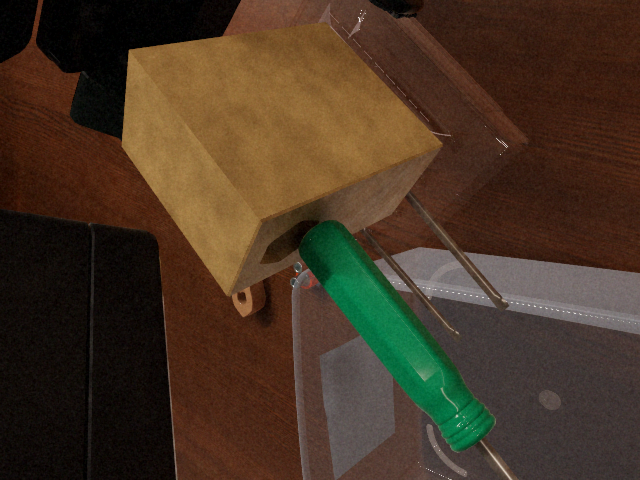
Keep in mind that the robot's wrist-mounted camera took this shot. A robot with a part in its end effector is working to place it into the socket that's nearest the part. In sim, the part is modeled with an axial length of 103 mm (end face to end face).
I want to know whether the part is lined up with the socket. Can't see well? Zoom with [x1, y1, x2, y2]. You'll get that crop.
[190, 100, 500, 410]
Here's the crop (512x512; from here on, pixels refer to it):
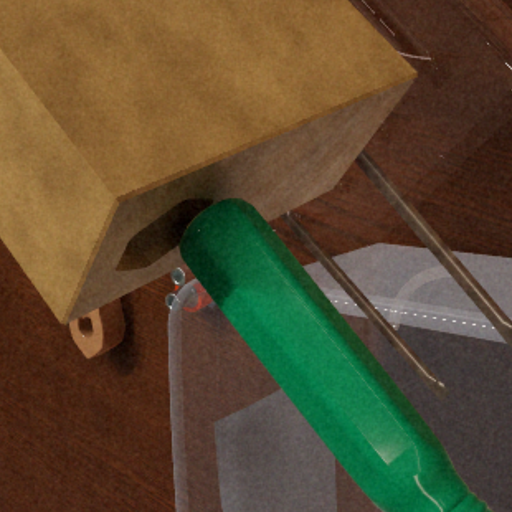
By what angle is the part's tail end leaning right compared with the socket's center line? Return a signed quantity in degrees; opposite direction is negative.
-1
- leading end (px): (205, 216)
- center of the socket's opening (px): (165, 235)
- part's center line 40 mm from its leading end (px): (402, 467)
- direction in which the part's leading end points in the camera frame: [-0.59, -0.75, 0.28]
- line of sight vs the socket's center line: 72°
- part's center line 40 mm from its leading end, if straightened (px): (405, 465)
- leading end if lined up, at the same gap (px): (171, 242)
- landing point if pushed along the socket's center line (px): (199, 208)
